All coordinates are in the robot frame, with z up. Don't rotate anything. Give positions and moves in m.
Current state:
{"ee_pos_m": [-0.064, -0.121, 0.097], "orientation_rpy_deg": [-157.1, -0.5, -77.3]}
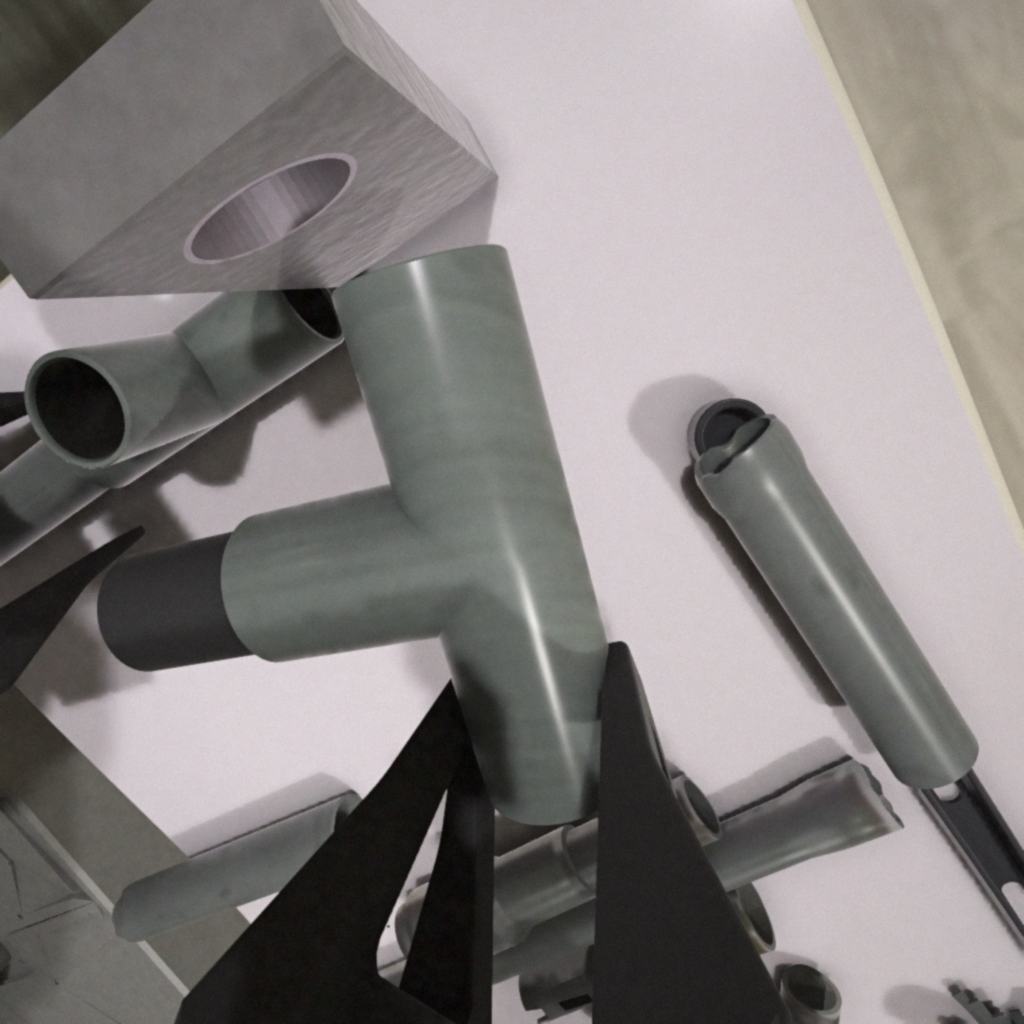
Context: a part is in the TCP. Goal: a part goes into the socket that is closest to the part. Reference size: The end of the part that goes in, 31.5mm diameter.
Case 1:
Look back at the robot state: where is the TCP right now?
[-0.064, -0.121, 0.097]
